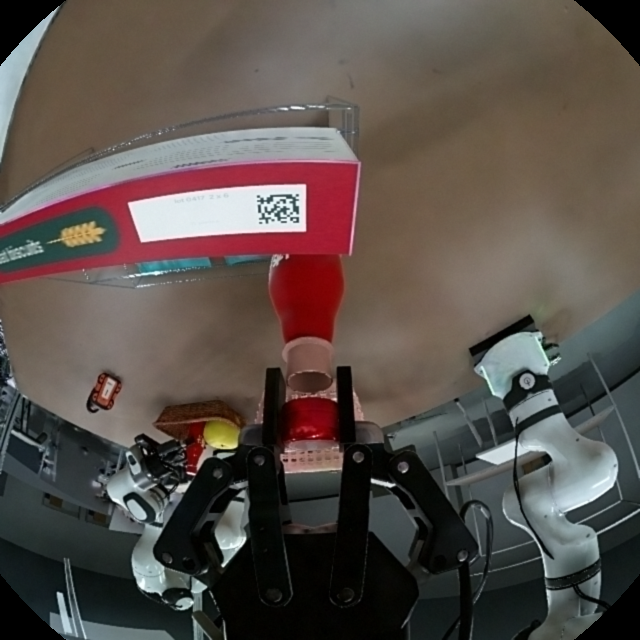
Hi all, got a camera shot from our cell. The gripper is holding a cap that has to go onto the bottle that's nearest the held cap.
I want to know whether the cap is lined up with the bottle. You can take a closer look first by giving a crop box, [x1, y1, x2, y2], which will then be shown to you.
[260, 330, 400, 470]
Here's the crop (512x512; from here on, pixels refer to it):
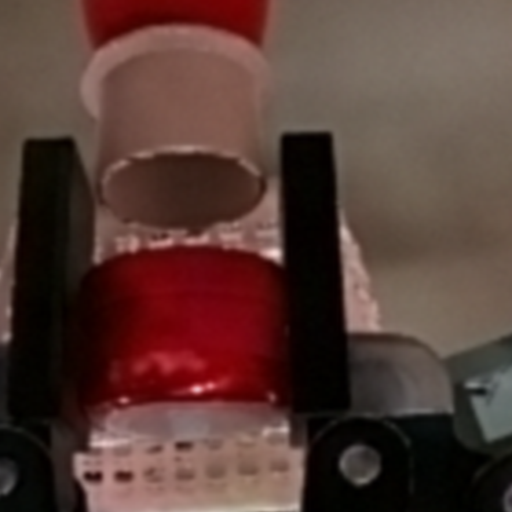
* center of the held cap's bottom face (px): (184, 284)
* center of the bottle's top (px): (181, 194)
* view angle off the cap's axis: 69 degrees
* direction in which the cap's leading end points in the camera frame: [-0.05, -0.78, 0.62]
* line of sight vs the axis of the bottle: 60 degrees
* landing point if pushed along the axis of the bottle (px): (182, 201)

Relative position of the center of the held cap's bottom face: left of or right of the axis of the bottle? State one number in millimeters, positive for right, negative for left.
+0.1

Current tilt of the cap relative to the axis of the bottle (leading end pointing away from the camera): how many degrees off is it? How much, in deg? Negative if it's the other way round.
-4

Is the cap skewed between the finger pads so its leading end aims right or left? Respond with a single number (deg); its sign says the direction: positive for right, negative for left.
-1

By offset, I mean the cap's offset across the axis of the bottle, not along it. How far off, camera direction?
2.2 mm too far from the camera.

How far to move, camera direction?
2.2 mm toward the camera.
